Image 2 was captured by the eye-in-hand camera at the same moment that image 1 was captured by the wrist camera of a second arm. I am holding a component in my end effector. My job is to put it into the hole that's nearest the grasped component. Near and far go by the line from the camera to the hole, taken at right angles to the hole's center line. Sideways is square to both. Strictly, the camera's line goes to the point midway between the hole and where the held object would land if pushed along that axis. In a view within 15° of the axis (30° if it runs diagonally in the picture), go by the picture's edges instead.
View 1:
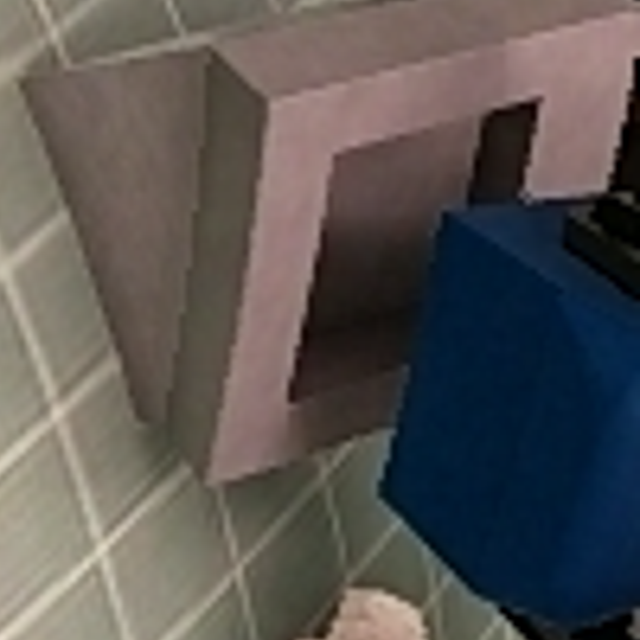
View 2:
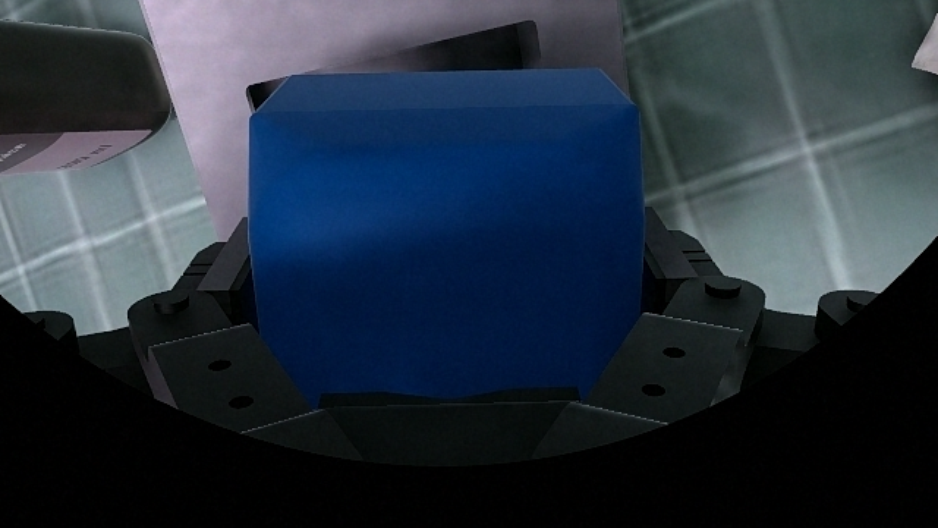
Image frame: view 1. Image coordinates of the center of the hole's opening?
(417, 255)
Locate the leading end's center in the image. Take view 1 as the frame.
(501, 344)
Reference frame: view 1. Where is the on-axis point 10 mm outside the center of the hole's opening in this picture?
(442, 283)
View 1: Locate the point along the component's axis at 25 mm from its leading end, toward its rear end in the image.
(575, 404)
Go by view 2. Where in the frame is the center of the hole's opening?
(423, 190)
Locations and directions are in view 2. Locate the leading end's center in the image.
(449, 222)
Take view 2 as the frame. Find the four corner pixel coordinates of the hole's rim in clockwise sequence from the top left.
(243, 86), (535, 18), (572, 277), (320, 347)
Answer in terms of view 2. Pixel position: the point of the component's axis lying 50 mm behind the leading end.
(450, 326)
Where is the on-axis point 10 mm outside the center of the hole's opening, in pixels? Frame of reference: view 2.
(431, 203)
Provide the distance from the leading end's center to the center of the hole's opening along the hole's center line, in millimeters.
30.8 mm
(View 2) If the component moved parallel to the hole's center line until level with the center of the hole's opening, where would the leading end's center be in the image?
(422, 178)
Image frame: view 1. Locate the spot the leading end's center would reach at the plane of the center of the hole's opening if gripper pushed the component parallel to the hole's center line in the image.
(426, 253)
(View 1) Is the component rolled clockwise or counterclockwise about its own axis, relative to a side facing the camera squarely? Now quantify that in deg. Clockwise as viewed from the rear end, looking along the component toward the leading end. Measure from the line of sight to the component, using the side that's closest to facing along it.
Counterclockwise, 27 deg
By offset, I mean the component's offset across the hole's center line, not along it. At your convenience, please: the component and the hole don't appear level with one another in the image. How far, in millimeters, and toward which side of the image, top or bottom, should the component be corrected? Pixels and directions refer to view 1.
Toward the bottom, 1.7 mm
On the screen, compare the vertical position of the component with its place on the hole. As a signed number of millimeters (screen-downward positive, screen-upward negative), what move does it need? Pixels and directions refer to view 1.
+1.7 mm
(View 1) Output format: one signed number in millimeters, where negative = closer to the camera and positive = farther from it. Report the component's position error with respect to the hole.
2.5
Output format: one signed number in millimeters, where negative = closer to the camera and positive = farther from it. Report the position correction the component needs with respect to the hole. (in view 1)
-2.5
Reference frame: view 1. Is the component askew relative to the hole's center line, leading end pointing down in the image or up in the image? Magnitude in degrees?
Down, 11 deg
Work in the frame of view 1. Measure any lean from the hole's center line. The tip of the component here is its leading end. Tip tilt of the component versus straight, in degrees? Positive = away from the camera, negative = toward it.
+5°
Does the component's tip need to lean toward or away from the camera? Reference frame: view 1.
It needs to lean toward the camera.
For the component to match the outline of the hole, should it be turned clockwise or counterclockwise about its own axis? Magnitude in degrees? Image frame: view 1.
Counterclockwise, 10 deg
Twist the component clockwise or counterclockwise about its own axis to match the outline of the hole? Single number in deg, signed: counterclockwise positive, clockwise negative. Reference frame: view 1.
10
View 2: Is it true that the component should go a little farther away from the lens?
Yes
